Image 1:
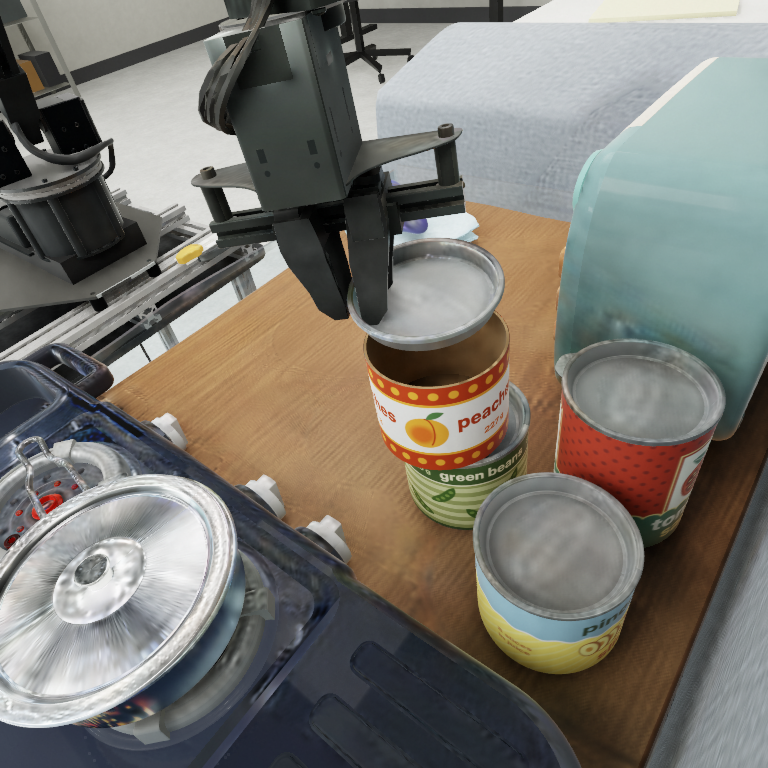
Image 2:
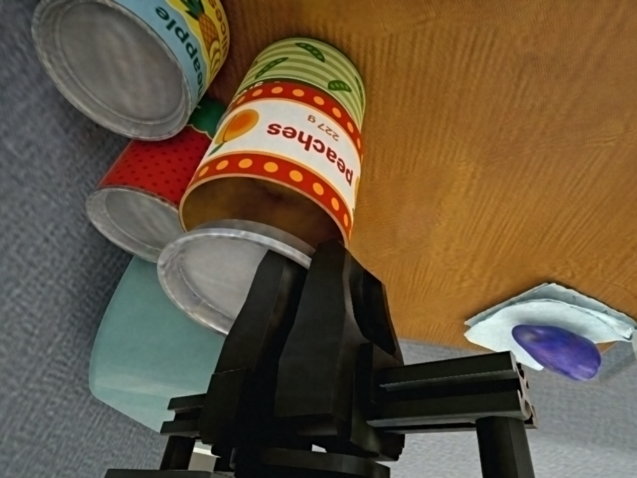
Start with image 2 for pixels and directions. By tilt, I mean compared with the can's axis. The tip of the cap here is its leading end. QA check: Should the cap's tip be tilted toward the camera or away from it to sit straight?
The tip should be tilted 5° toward the camera.
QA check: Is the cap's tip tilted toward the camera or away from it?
The tip is tilted 5° away from the camera.
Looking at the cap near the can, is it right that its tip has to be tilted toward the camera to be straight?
Yes
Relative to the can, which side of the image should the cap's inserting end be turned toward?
Left
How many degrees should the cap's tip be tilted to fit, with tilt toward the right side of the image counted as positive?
-3°
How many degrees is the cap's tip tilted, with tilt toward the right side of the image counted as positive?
3°
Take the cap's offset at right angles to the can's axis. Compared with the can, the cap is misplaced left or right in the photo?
Right
